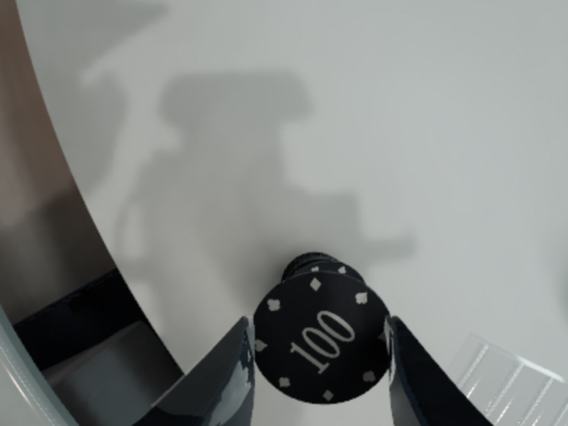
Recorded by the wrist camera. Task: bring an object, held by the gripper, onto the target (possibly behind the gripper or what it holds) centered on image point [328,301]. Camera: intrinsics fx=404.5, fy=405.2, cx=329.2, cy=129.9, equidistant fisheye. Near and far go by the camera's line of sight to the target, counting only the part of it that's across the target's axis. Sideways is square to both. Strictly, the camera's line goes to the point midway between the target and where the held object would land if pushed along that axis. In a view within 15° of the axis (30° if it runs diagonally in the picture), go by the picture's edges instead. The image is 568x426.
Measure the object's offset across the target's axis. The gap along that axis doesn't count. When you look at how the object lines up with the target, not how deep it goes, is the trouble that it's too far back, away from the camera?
No

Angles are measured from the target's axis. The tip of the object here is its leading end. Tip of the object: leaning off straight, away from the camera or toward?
Away

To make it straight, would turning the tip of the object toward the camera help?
Yes

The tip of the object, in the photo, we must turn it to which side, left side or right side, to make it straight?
left

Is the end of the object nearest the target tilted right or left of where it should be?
right

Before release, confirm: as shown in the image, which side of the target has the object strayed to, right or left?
Left
